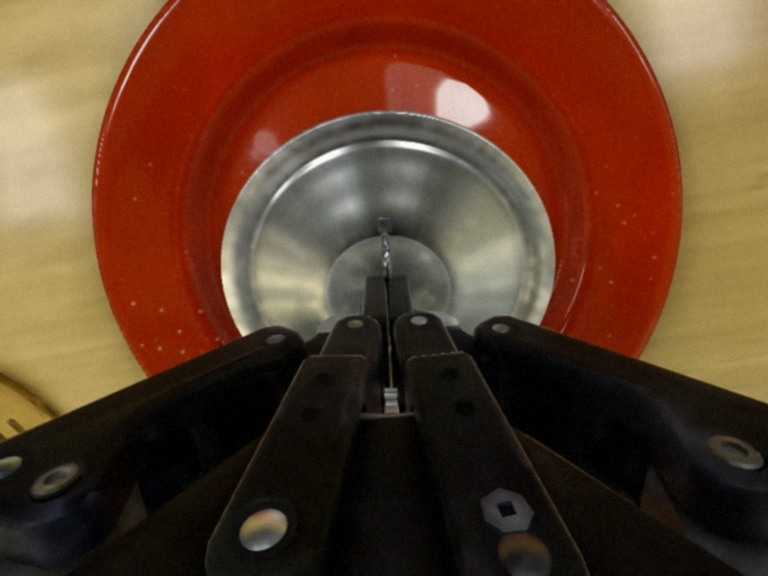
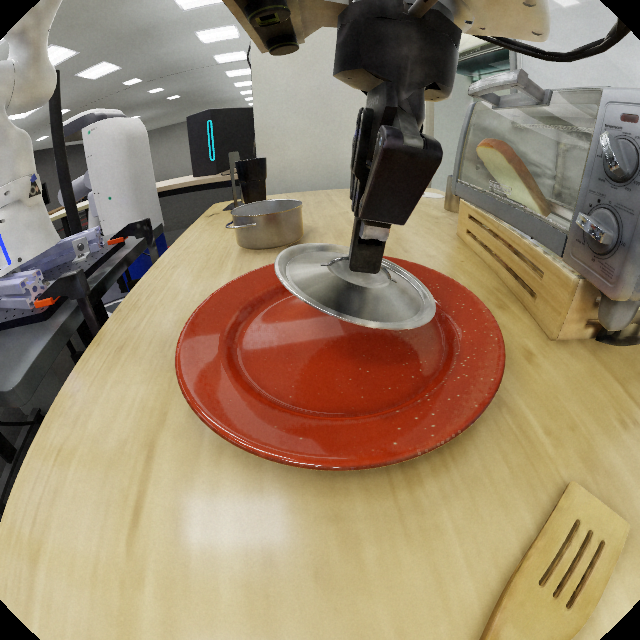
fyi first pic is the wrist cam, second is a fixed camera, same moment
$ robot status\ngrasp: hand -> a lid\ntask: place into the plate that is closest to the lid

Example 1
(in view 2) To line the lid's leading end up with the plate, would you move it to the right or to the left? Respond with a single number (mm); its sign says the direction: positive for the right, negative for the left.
-13.0

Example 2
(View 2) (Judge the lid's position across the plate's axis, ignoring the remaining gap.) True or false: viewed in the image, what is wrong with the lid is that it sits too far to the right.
True

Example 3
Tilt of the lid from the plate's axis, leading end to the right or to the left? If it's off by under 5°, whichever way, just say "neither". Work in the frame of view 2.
left

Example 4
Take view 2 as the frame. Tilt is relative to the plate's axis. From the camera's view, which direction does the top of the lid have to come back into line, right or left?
Left
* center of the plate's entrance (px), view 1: (386, 243)
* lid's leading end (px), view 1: (387, 283)
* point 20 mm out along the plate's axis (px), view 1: (386, 247)
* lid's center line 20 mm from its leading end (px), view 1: (388, 310)
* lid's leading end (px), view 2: (356, 282)
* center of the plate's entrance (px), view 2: (339, 312)
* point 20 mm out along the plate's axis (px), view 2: (338, 289)
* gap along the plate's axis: 25.3 mm
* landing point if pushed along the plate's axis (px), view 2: (355, 311)
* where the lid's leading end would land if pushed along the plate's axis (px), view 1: (387, 273)
